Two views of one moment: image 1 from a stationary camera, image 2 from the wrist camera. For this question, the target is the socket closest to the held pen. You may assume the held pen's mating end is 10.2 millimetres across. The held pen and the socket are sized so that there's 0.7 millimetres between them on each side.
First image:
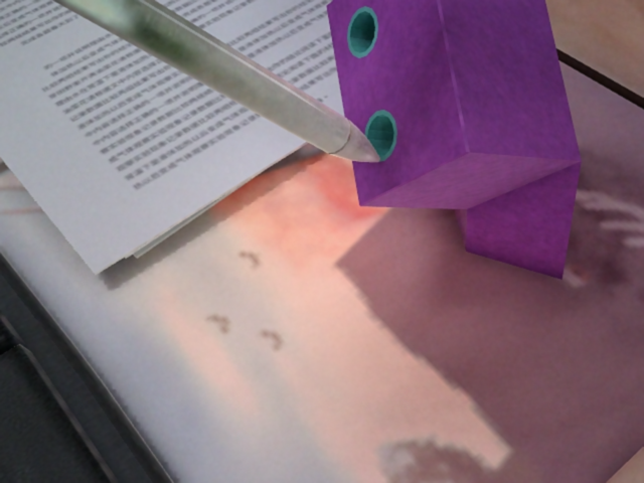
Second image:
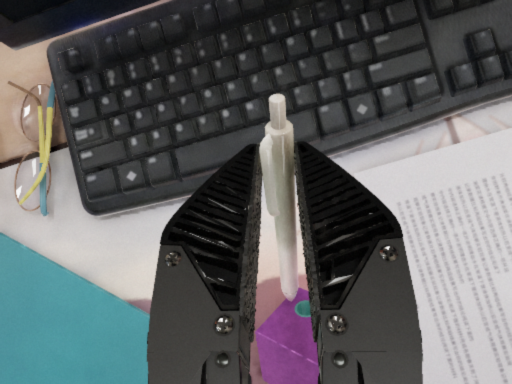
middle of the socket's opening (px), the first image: (380, 135)
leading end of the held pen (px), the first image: (378, 159)
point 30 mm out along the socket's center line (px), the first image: (288, 127)
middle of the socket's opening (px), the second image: (306, 308)
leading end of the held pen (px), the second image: (290, 300)
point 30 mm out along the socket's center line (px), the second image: (303, 269)
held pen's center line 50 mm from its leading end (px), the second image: (287, 255)
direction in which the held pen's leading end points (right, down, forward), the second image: [0.10, 0.68, 0.73]
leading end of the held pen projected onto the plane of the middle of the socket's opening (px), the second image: (291, 306)
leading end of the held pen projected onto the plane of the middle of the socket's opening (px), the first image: (393, 160)

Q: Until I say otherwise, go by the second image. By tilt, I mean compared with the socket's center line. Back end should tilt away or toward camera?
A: away

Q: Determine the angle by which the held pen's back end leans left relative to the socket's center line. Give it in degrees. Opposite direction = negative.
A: -1

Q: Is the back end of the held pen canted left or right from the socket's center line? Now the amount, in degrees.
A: right, 1 degree

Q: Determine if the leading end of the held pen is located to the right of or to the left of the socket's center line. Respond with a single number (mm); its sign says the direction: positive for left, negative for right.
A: +9.0

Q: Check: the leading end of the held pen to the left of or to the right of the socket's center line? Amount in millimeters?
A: left, 9.0 mm

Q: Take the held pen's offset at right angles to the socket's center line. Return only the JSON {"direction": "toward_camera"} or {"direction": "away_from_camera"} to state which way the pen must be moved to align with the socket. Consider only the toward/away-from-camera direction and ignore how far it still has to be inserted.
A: {"direction": "toward_camera"}

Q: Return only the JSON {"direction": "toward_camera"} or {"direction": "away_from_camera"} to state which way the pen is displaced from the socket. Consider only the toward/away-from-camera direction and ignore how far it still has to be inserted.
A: {"direction": "away_from_camera"}

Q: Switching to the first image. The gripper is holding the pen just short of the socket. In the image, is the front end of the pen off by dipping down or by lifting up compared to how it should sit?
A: down

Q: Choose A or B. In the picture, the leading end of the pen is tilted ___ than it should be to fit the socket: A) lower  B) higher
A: A

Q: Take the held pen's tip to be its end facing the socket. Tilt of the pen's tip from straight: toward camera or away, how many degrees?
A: Away, 10°

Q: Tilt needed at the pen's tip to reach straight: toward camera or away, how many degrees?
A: Toward, 10°
